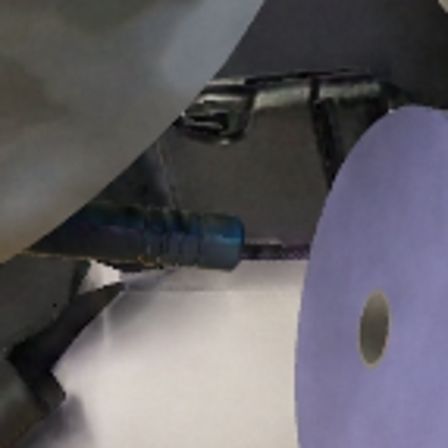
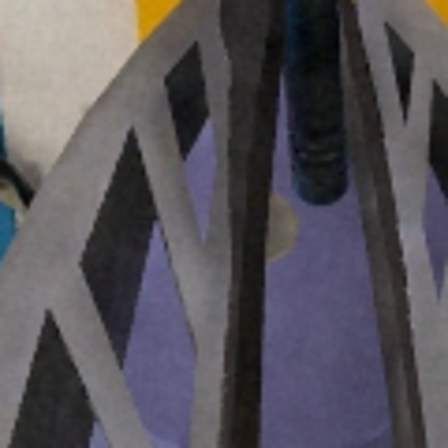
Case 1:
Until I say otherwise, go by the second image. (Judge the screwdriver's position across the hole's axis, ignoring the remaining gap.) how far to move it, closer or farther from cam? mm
farther, 4.0 mm
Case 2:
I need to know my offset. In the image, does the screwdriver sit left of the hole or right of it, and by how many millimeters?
Right of it, 6.8 mm
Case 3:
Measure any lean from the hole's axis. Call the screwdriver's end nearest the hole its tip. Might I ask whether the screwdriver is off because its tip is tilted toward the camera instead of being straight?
Yes
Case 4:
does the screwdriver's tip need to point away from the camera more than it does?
yes
